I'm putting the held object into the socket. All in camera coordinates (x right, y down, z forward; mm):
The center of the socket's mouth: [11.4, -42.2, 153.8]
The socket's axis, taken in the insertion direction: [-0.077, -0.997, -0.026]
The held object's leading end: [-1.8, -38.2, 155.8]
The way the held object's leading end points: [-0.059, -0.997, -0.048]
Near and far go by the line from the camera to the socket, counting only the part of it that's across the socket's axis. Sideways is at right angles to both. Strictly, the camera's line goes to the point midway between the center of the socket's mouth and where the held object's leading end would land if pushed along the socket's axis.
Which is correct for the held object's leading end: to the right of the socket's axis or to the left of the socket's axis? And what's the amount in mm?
Left, 14 mm
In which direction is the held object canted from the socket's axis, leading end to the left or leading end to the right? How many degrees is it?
Right, 1 degree
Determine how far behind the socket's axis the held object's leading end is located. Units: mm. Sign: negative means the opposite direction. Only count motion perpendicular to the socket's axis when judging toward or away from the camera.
1
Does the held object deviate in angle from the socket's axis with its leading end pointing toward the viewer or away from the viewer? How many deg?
Toward, 1 degree
